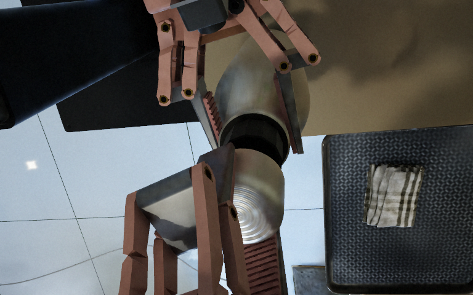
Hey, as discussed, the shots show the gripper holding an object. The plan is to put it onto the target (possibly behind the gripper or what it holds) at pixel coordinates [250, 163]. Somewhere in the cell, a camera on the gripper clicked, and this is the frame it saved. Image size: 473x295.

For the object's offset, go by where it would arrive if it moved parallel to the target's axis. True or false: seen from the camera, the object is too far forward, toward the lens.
False
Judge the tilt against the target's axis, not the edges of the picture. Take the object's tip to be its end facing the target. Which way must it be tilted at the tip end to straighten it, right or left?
left
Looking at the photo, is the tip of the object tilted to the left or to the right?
To the right.
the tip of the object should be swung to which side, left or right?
left
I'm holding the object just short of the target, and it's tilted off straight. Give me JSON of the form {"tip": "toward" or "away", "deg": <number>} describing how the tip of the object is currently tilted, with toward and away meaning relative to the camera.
{"tip": "toward", "deg": 8.6}
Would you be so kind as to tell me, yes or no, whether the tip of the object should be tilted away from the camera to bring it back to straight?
Yes
